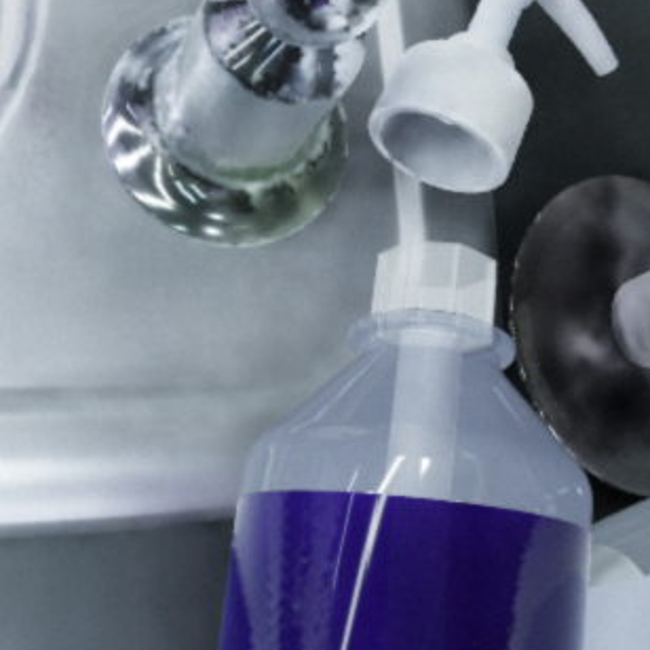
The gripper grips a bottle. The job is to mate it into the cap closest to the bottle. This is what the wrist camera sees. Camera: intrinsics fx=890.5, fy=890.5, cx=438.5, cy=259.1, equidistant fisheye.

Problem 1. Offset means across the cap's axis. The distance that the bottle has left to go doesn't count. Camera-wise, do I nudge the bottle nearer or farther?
farther
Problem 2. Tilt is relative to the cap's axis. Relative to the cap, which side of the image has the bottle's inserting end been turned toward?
Left
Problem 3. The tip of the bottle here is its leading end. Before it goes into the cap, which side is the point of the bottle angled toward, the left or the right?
It's angled toward the left.
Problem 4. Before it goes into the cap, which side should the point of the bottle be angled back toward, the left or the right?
It should be angled back toward the right.
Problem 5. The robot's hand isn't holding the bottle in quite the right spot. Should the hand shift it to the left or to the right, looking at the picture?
It should shift it to the left.
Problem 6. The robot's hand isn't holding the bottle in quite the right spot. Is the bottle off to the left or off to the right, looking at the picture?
It's off to the right.
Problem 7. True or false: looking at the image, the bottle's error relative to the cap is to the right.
True
